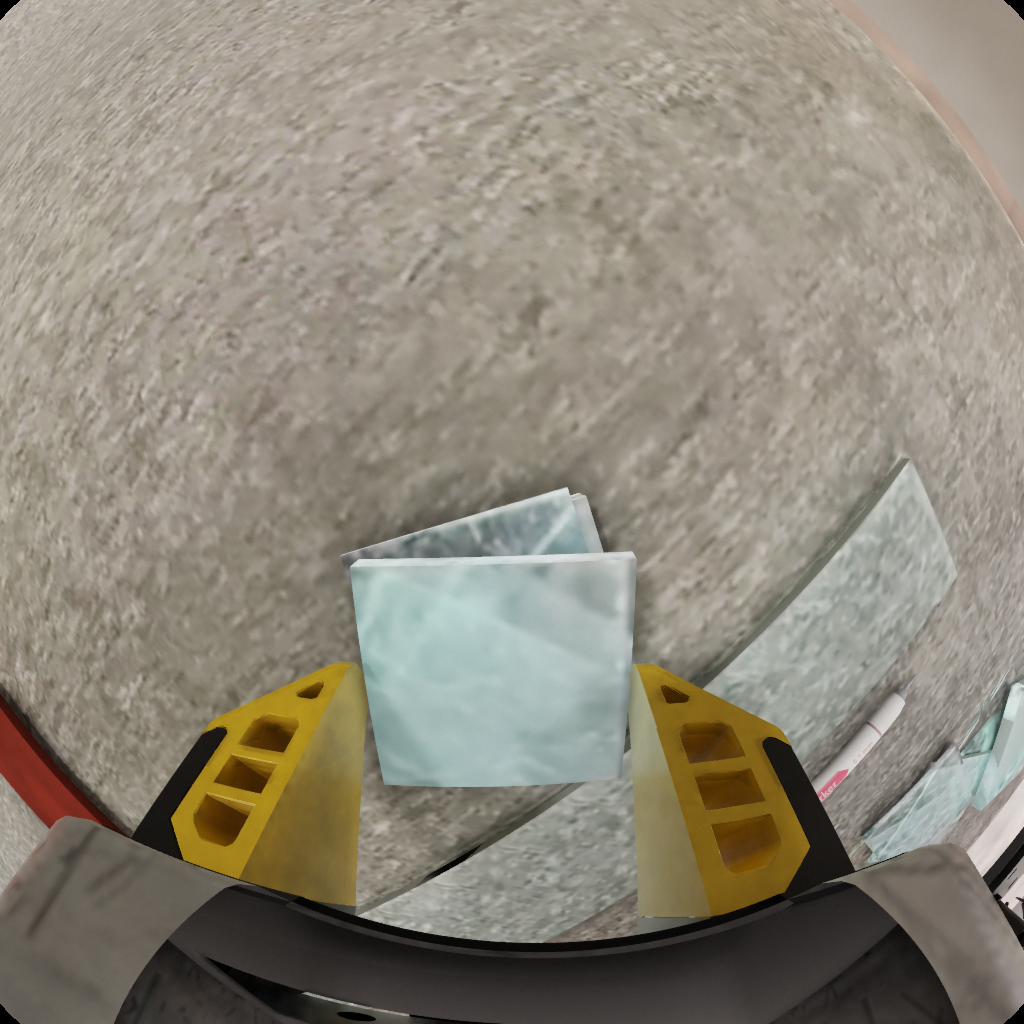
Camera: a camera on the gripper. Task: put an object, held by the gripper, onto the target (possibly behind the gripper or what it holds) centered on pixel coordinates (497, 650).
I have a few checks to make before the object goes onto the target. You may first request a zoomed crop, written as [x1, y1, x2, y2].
[280, 370, 780, 870]
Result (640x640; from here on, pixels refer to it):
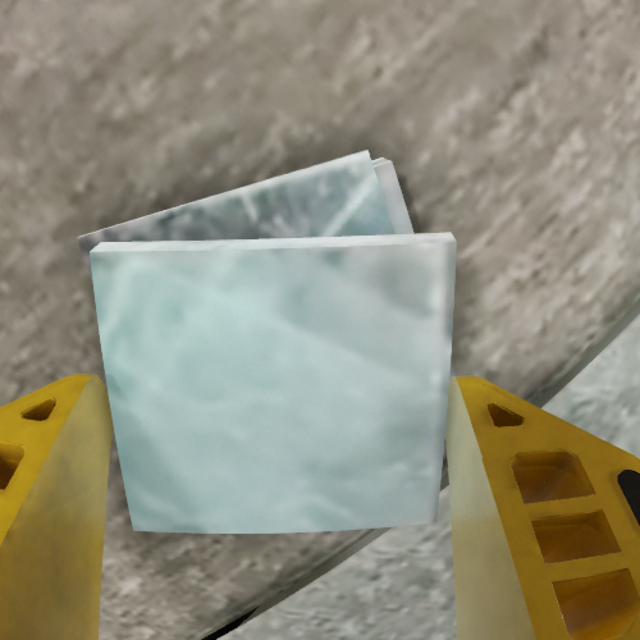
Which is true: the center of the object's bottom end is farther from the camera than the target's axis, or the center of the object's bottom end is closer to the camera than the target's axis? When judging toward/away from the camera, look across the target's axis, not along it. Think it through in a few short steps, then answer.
Leading end at [276, 398], target at [278, 359]
Gap along the axis ≈ 11.7 mm
Pushed straight on, it lands at [274, 375]
Its miss has a component of 15.7 px farther from the camera
Scale that way ≈ 4.29 px/mm
Offset = 15.7 / 4.29 = 3.7 mm
Final answer: Farther
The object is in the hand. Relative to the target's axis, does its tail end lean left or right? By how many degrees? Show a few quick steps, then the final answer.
Leading end at [276, 398]
10 mm back along its center line: [271, 426]
If it were straight, that would be at [277, 421]
The difference has a component of 6.2 px left
At about 5.53 px/mm, that's 6.2 / 5.53 = 1.1 mm
Its tail end leans asin(1.1 / 10) = 6° that way, so its leading end points right
Final answer: Left, 6°
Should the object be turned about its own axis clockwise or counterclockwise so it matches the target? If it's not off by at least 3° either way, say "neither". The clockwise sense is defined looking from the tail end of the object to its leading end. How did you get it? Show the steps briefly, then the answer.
Across its leading end, its midline runs from [116, 392] to [443, 394]
Matched to the target, that would run from [127, 426] to [440, 357]
So it's rolled about 15° clockwise
Final answer: Counterclockwise
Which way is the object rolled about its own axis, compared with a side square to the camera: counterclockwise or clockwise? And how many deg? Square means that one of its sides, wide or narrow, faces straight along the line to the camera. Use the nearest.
Counterclockwise, 11°
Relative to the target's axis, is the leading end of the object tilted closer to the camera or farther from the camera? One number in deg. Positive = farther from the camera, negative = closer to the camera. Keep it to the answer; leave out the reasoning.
-5
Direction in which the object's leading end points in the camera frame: [0.05, -0.20, 0.98]
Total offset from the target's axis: 3.8 mm
